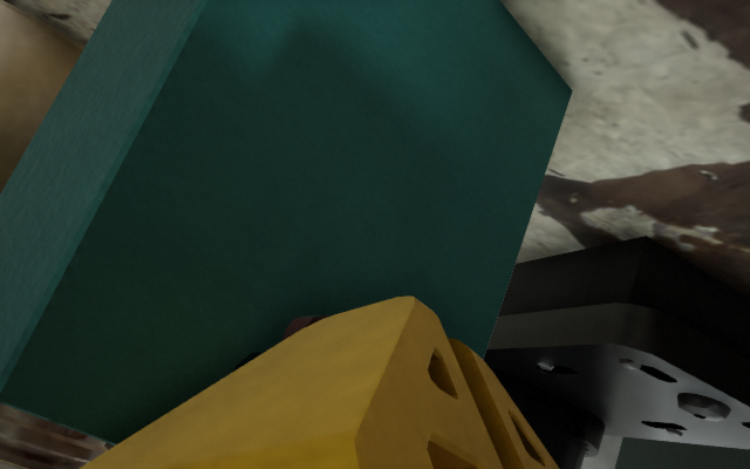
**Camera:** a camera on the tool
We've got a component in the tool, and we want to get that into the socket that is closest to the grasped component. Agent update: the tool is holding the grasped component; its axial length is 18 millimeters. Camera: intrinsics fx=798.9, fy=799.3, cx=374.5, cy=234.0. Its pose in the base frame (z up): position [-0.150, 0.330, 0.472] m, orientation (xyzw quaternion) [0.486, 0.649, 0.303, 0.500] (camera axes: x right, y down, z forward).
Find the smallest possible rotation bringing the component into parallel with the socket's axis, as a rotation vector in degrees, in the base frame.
[8, 8, 5]

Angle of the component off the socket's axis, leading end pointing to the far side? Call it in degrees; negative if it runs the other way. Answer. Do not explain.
-7

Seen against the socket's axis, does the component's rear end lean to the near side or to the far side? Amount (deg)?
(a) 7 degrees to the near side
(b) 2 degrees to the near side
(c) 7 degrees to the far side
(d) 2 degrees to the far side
c

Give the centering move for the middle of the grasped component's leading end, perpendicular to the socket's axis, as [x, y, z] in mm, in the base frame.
[0.5, 0.5, 5.9]

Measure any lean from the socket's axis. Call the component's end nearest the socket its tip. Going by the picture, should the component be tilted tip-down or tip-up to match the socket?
tip-up

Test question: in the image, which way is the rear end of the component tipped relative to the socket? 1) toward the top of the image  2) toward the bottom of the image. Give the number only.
1
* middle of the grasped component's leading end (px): (304, 350)
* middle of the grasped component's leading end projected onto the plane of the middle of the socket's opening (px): (274, 344)

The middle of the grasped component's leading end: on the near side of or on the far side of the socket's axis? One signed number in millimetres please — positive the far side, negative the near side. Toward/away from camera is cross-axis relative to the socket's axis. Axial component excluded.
+0.4

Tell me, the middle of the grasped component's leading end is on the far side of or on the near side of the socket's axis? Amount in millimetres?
far side, 0.4 mm
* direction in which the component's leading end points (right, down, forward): [-0.80, 0.11, 0.59]
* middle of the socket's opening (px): (260, 390)

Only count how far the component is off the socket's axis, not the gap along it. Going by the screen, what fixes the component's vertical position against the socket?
Bring it lower

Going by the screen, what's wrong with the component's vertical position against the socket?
It's high
